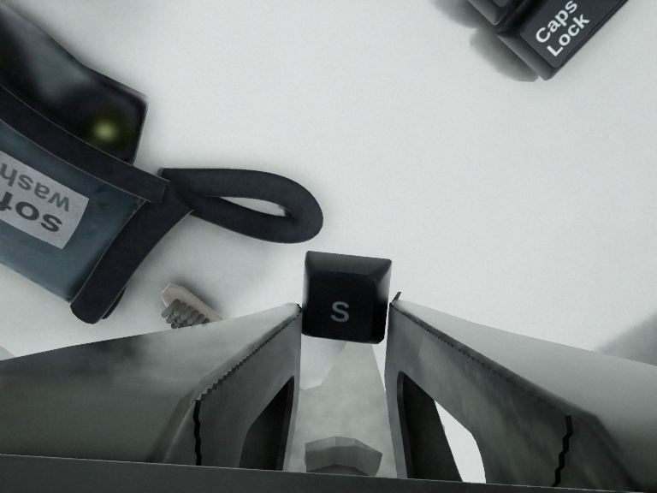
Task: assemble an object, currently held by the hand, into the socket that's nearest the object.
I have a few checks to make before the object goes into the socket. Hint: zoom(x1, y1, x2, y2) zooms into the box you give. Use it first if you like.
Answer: zoom(110, 113, 490, 493)
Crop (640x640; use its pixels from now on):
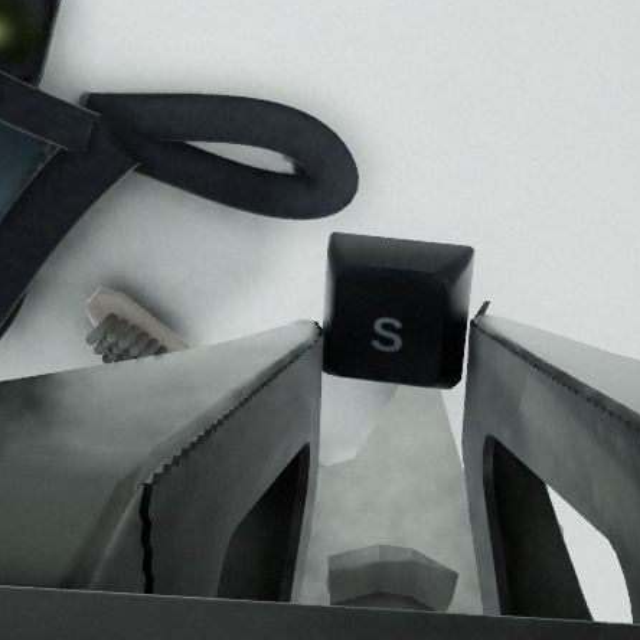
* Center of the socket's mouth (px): (389, 583)
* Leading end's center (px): (387, 384)
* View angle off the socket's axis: 37°
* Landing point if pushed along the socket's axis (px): (385, 570)
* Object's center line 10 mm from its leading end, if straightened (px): (388, 317)
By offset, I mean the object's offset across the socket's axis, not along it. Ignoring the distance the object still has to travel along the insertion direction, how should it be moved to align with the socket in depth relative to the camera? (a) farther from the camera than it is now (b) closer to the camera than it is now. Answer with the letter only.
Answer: b
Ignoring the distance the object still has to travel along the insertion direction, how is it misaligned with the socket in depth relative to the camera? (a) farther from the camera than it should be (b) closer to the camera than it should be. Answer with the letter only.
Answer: a
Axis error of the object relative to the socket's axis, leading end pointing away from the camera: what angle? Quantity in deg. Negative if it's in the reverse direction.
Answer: -15
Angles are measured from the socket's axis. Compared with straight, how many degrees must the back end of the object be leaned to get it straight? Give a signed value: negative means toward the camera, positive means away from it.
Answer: -15°
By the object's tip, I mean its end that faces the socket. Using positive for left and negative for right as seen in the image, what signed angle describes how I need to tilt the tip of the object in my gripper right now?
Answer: -4°
